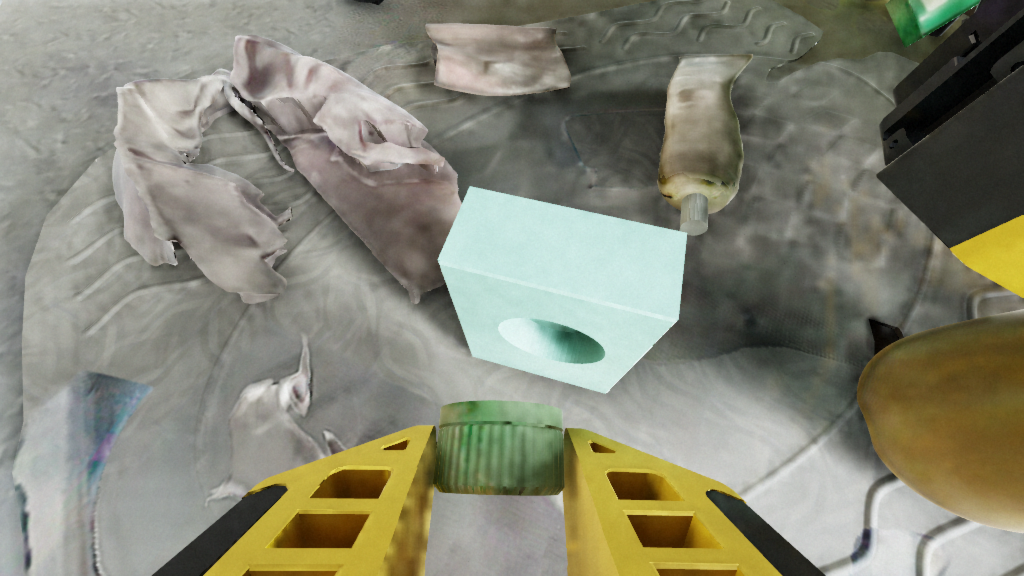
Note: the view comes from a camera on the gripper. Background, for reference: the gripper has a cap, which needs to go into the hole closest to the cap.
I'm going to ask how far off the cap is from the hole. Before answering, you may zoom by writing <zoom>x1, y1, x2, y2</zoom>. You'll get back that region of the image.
<zoom>380, 170, 740, 530</zoom>
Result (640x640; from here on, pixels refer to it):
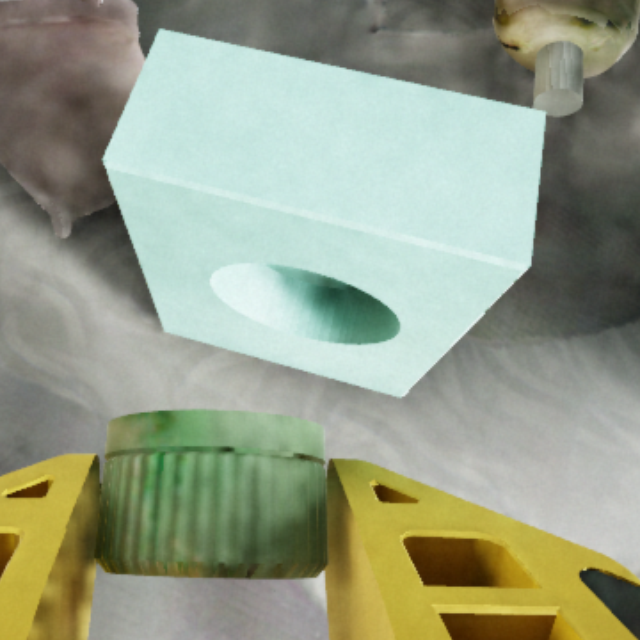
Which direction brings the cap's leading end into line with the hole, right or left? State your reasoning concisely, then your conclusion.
Leading end at x=216, y=429, hole at x=302, y=307
Gap along the axis ≈ 22.5 mm
Pushed straight in, it lands at x=260, y=277
Its miss has a component of 48.7 px left
Scale that way ≈ 6.61 px/mm
Offset = 48.7 / 6.61 = 7.4 mm
So: right
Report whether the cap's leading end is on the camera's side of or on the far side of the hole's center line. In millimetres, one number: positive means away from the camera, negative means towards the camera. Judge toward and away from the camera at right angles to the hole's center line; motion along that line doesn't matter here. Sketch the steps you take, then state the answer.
Leading end at x=216, y=429, hole at x=302, y=307
Gap along the axis ≈ 22.5 mm
Pushed straight in, it lands at x=260, y=277
Its miss has a component of 17.5 px towards the camera
Scale that way ≈ 2.27 px/mm
Offset = 17.5 / 2.27 = 7.7 mm
So: -7.7
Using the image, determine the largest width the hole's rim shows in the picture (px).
195
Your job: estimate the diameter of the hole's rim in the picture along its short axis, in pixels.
66
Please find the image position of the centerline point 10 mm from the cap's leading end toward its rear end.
x=213, y=511
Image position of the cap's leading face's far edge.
x=215, y=444
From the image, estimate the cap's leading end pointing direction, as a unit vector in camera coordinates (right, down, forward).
[0.02, -0.89, 0.45]
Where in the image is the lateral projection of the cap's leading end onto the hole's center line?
x=265, y=453
